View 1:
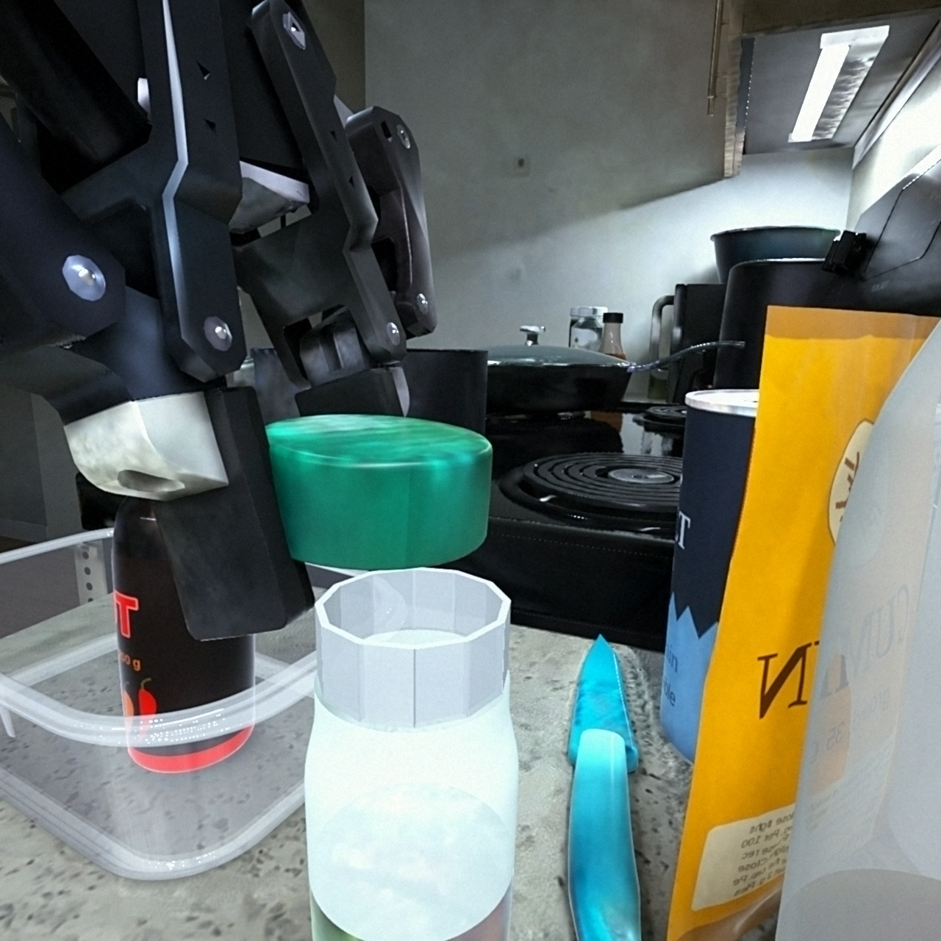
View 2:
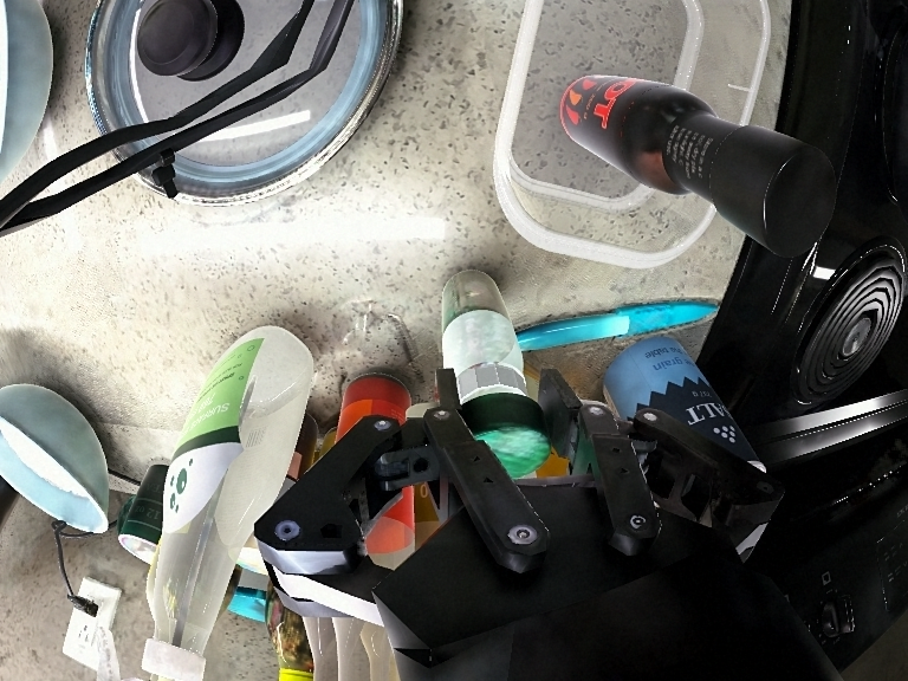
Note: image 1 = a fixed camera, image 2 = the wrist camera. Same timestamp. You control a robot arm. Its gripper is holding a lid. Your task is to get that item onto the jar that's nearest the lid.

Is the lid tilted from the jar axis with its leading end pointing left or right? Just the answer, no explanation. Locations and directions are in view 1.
Left

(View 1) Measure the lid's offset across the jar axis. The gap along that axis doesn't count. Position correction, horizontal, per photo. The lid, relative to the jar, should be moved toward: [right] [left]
Right

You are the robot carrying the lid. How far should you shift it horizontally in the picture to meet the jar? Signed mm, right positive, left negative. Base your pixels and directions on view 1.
+7.4 mm

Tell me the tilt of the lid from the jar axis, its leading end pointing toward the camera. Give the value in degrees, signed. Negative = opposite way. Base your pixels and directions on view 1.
-2

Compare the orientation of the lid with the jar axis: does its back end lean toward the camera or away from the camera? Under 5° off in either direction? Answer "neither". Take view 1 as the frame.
neither

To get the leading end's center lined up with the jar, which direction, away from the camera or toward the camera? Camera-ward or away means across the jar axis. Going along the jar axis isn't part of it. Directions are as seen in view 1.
Toward
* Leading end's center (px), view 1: [373, 527]
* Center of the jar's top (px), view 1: [414, 602]
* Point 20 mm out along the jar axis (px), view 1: [414, 498]
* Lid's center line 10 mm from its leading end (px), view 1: [375, 474]
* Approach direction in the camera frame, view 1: [-0.02, 0.98, 0.21]
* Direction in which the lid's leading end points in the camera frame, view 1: [-0.08, 0.97, 0.23]
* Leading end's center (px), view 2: [496, 424]
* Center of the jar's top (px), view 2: [492, 412]
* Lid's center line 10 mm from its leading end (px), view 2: [499, 443]
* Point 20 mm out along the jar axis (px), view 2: [499, 446]
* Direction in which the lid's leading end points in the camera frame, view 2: [-0.07, -0.65, 0.76]
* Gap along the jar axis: 13.9 mm
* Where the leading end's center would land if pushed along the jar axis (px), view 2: [491, 401]
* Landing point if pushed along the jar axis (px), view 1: [374, 597]

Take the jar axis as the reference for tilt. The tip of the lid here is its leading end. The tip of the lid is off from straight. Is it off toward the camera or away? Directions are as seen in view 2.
toward

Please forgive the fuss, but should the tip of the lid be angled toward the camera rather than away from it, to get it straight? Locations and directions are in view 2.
No
